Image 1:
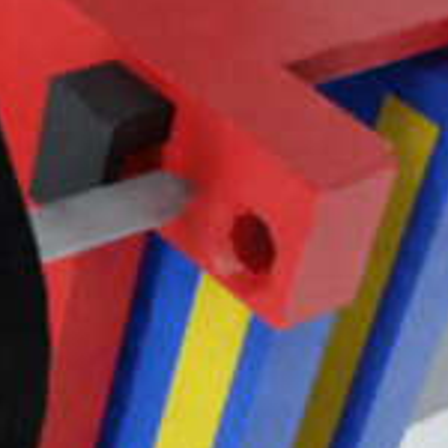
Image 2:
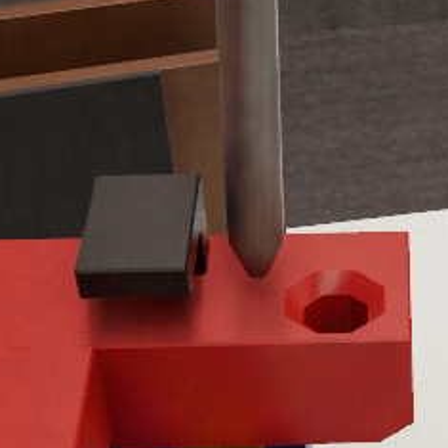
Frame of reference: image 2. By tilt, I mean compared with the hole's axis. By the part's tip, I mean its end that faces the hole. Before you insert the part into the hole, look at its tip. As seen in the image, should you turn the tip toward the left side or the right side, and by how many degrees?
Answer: The right side, 2.9 degrees
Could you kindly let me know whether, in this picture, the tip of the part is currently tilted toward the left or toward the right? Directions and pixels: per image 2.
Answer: The tip is tilted toward the left.
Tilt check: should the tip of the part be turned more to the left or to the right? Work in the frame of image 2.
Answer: right
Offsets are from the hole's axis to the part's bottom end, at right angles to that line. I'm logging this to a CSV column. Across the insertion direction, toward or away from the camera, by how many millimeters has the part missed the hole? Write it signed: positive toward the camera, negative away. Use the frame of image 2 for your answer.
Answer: -4.2
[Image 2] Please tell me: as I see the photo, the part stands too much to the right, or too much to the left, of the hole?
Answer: Too much to the left
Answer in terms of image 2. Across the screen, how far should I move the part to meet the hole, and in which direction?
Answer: 8.5 mm to the right
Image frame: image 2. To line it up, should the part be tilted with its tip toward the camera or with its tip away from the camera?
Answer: Tilt it 2.8° with its tip away from the camera.
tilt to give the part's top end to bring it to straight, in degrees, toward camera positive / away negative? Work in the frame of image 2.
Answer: +2.8°
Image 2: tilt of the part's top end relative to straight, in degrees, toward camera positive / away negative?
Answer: -2.8°
